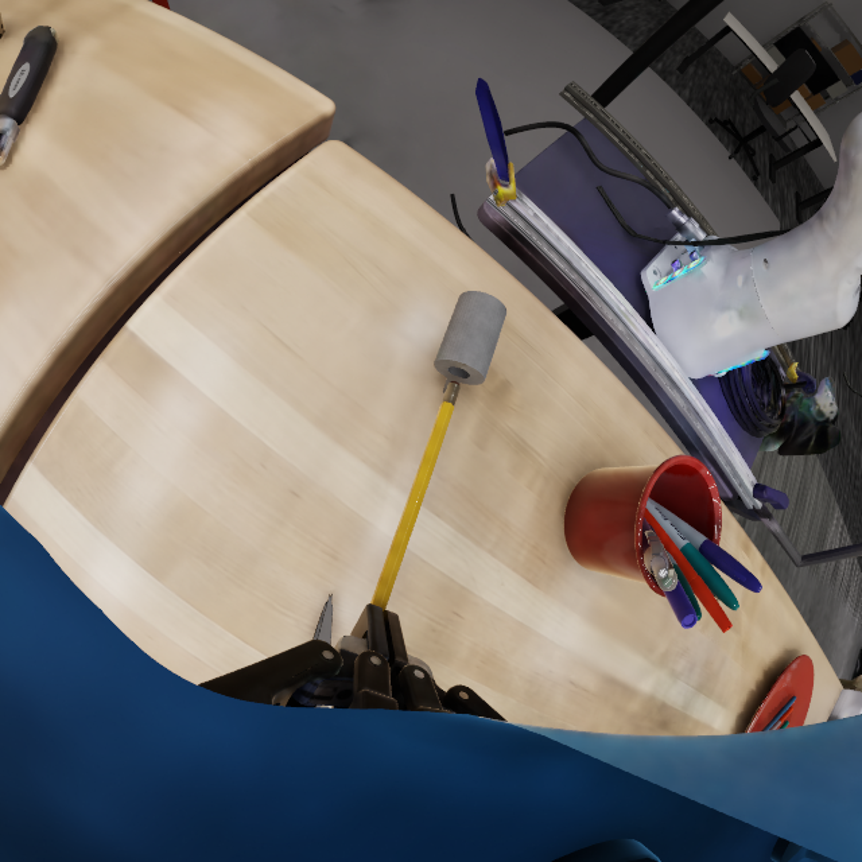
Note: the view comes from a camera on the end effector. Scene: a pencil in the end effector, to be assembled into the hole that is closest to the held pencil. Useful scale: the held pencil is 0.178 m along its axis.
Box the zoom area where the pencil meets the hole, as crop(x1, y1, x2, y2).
crop(380, 310, 520, 450)
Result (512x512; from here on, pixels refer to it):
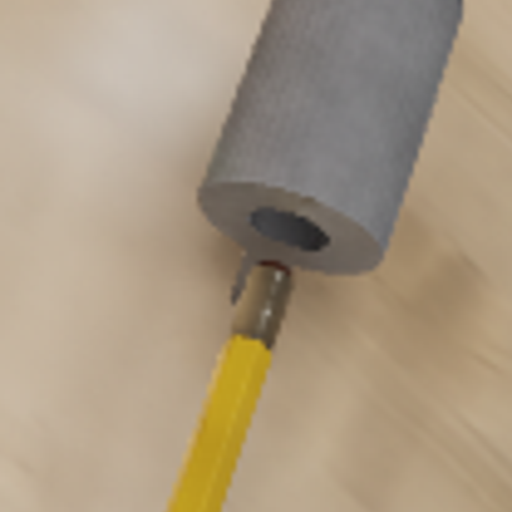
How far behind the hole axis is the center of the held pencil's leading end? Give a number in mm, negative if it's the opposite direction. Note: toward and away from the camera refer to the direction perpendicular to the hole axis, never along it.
7.8
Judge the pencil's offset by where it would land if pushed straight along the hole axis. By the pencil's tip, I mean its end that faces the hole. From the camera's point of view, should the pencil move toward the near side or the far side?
Toward the near side.
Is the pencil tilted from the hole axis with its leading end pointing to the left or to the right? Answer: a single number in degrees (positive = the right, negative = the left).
0
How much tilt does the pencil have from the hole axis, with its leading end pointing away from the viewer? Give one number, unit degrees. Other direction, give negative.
13
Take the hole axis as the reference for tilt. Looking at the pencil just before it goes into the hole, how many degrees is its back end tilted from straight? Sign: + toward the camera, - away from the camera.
+13°
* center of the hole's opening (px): (289, 230)
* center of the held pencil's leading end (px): (274, 270)
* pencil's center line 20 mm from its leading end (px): (237, 378)
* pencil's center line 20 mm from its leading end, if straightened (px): (233, 388)
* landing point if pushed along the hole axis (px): (283, 247)
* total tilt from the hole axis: 13 deg
